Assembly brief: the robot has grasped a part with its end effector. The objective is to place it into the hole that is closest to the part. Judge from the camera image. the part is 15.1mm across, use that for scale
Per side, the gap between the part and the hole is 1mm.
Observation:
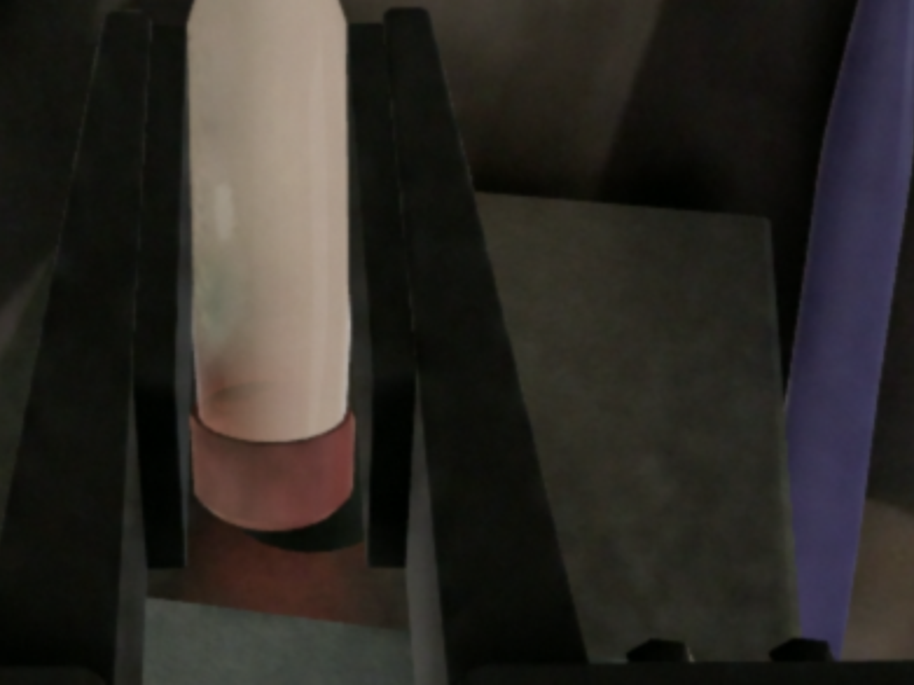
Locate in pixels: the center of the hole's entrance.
(309, 490)
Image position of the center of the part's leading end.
(273, 499)
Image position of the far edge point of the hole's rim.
(308, 432)
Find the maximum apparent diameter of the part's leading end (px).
159
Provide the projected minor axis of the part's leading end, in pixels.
73
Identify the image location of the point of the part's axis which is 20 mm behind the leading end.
(270, 297)
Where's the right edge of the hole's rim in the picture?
(399, 489)
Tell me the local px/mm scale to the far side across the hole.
7.0
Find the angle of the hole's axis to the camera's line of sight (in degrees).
49
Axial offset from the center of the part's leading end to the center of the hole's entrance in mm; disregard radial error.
3.7 mm
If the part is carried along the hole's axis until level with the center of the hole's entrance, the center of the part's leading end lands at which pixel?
(273, 529)
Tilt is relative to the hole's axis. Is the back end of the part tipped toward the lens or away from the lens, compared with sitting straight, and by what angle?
Away from the lens, 15°
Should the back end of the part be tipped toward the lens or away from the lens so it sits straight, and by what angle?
Toward the lens, 15°
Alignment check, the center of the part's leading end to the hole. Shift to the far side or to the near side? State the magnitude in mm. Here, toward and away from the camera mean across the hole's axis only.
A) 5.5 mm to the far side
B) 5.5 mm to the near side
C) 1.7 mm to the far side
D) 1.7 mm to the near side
A
